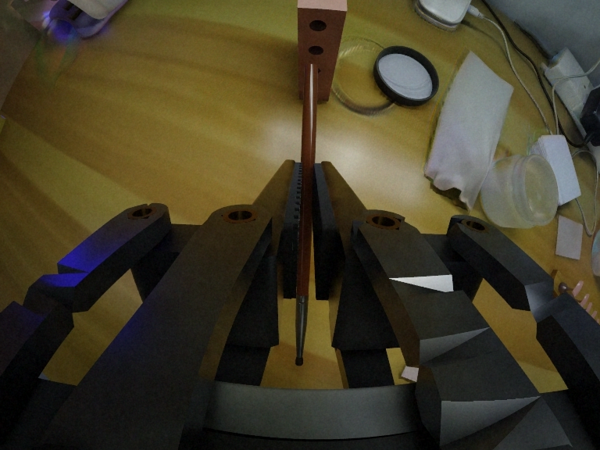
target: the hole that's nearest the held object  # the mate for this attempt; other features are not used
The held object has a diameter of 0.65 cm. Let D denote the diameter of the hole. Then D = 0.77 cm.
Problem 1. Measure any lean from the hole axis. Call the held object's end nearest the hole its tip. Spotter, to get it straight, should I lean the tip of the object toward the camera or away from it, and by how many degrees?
Away from the camera, 8°
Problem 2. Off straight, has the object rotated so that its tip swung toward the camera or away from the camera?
Toward the camera
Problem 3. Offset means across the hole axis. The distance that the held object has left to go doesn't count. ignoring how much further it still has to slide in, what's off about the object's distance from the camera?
it's too close
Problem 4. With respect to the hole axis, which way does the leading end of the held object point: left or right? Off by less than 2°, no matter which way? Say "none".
none
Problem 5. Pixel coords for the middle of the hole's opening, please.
x=315, y=50
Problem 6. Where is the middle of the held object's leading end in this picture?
x=311, y=65
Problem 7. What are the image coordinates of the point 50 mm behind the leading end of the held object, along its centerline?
x=307, y=166
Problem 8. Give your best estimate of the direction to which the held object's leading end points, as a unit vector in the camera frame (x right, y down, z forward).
[0.04, -0.99, -0.11]
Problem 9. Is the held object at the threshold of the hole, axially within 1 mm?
no
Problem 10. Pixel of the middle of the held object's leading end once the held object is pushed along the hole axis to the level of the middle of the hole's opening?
x=312, y=47
